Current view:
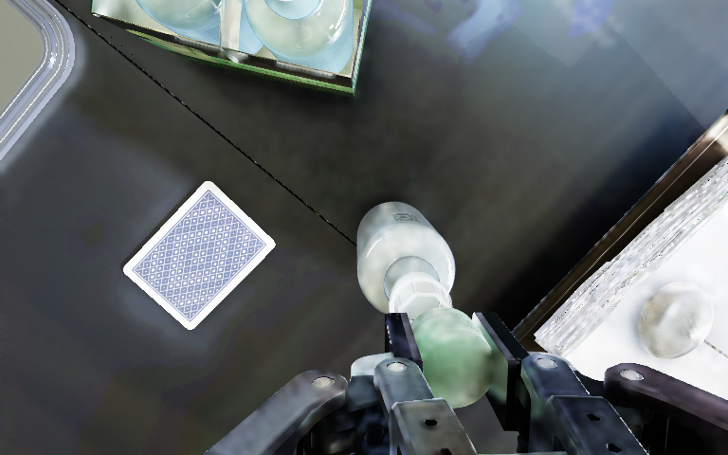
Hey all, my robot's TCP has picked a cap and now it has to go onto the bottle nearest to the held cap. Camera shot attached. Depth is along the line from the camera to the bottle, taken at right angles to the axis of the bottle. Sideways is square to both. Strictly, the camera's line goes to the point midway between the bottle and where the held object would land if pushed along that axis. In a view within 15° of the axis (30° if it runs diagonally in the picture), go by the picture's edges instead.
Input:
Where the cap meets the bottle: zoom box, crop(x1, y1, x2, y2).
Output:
crop(380, 290, 510, 420)
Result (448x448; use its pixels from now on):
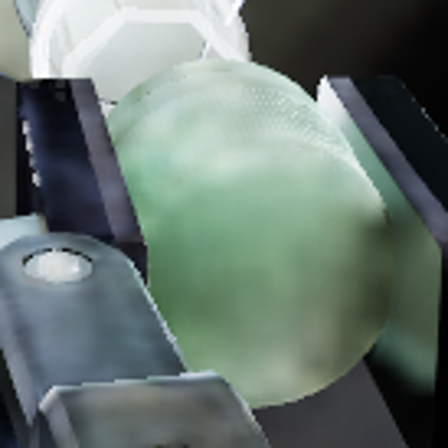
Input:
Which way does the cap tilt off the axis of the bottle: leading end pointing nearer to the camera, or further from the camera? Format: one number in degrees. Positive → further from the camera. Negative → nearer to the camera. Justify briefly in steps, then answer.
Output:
If it were straight, the cap would be seen about 25° from end-on
It's seen about 27° from end-on
Its back end leans 27 - 25 = 2° further from the camera, so its leading end points nearer to the camera
Final answer: -2
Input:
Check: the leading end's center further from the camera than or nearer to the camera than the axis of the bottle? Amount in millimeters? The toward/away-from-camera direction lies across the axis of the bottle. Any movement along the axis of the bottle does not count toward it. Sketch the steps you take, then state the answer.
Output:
Leading end at (211, 180), bottle at (153, 97)
Gap along the axis ≈ 14.8 mm
Pushed straight on, it lands at (187, 123)
Its miss has a component of 36.7 px further from the camera
Scale that way ≈ 9.04 px/mm
Offset = 36.7 / 9.04 = 4.1 mm
Final answer: 4.1 mm further
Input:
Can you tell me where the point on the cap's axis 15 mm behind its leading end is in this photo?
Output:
(245, 253)
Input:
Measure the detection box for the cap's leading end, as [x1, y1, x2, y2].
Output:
[83, 58, 338, 298]
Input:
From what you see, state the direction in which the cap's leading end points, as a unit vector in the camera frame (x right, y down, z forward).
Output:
[-0.05, -0.20, 0.98]
